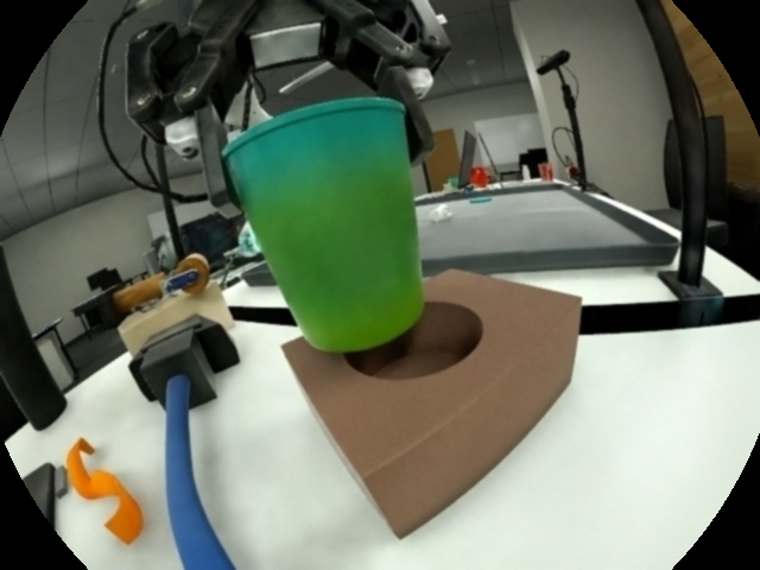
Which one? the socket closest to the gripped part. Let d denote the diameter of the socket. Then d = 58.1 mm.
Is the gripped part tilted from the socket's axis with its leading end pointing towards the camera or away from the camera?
away
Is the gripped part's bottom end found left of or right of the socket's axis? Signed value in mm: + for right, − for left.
-18.0
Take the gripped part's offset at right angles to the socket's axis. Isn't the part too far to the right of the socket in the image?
No
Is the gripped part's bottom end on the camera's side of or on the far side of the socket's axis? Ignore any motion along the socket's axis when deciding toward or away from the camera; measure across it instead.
far side
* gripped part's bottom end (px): [363, 316]
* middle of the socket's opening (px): [411, 333]
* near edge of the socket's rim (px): [428, 375]
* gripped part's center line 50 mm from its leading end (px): [330, 198]
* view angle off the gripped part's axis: 62°
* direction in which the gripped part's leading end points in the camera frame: [0.22, 0.89, 0.39]
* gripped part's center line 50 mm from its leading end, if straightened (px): [331, 197]
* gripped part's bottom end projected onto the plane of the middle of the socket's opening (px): [368, 334]
